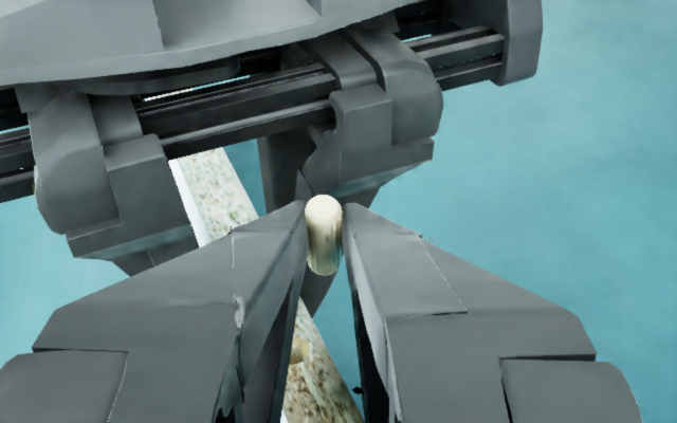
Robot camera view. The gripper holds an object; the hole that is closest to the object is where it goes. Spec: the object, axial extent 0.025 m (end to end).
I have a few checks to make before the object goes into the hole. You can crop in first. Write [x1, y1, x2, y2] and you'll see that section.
[170, 90, 500, 420]
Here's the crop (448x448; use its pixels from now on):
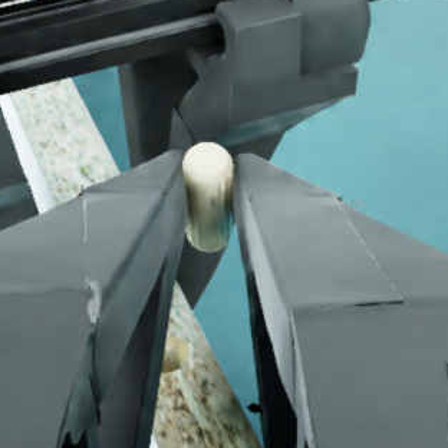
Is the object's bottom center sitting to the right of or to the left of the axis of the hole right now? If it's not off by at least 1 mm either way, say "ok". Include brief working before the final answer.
Bottom at (208, 237), hole at (166, 353)
Gap along the axis ≈ 15.3 mm
Pushed straight in, it lands at (211, 296)
Its miss has a component of 48.9 px right
Scale that way ≈ 5.55 px/mm
Offset = 48.9 / 5.55 = 8.8 mm
=> right
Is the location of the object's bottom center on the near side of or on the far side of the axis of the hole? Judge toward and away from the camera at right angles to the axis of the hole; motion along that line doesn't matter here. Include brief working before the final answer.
Bottom at (208, 237), hole at (166, 353)
Gap along the axis ≈ 15.3 mm
Pushed straight in, it lands at (211, 296)
Its miss has a component of 53.3 px to the far side
Scale that way ≈ 4.23 px/mm
Offset = 53.3 / 4.23 = 12.6 mm
=> far side
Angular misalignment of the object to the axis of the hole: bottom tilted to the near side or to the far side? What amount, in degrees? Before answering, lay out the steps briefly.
Bottom at (208, 237)
20 mm back along its center line: (207, 173)
If it were straight, that would be at (204, 149)
The difference has a component of 21.3 px to the near side
At about 3.99 px/mm, that's 21.3 / 3.99 = 5.3 mm
Its tail end leans asin(5.3 / 20) = 15° that way, so its bottom points to the far side
=> far side, 15°
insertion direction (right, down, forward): [0.02, 0.76, 0.65]
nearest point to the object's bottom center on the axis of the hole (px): (160, 294)
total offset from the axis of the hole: 15.4 mm
